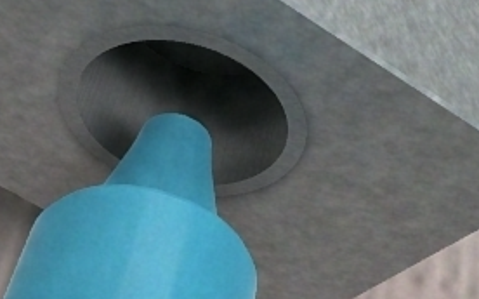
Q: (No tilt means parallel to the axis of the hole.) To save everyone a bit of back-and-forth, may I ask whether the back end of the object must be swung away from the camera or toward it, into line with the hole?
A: Away

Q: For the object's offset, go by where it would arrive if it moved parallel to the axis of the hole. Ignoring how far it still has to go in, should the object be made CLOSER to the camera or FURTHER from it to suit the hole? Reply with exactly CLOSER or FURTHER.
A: CLOSER

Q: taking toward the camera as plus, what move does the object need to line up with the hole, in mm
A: +1.9 mm

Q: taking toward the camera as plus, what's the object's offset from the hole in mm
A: -1.9 mm
